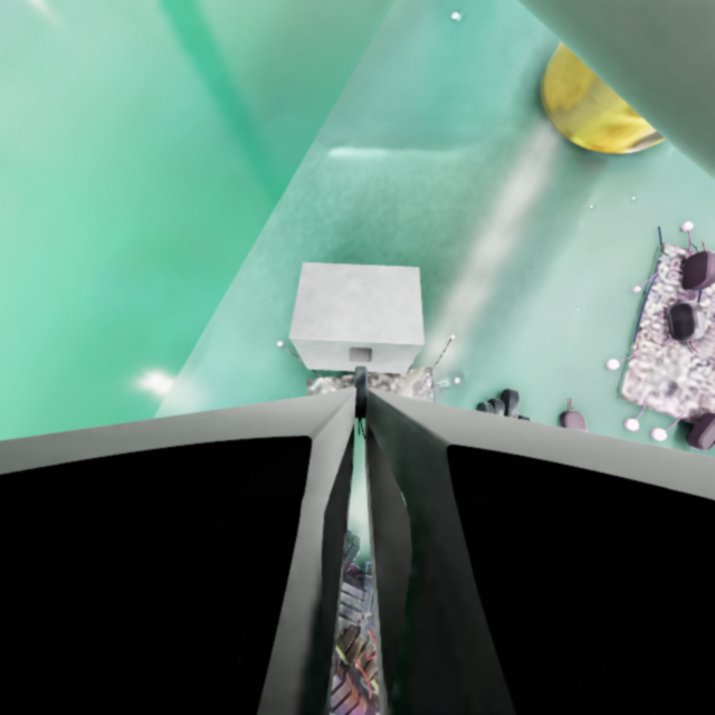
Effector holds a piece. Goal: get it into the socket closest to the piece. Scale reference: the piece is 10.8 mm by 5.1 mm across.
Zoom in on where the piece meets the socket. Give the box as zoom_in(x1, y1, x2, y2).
zoom_in(300, 320, 440, 460)
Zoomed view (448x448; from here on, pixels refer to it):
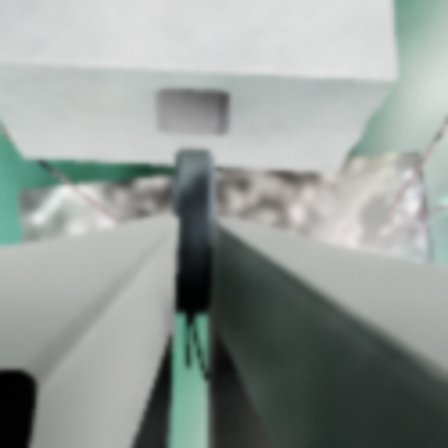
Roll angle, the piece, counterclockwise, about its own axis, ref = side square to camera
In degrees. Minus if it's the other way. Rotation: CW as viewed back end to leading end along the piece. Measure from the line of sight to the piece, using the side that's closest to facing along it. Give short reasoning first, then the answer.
Across its leading end, its midline runs from (175, 158) to (214, 160)
Square to the camera, that would run from (175, 159) to (214, 159)
So it's rolled about 1° clockwise
So: -1
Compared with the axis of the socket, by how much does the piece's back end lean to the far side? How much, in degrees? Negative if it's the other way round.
-20
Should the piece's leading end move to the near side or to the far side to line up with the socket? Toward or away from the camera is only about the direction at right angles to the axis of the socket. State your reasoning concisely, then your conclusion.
Leading end at (194, 159), socket at (193, 114)
Gap along the axis ≈ 7.3 mm
Pushed straight in, it lands at (197, 108)
Its miss has a component of 5.5 px to the near side
Scale that way ≈ 2.9 px/mm
Offset = 5.5 / 2.9 = 1.9 mm
So: far side
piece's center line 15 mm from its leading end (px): (192, 256)
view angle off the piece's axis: 50 deg
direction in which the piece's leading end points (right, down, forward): [0.03, -0.73, 0.68]
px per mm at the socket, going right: 7.3
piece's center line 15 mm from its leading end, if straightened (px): (189, 272)
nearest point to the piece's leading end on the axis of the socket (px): (190, 164)
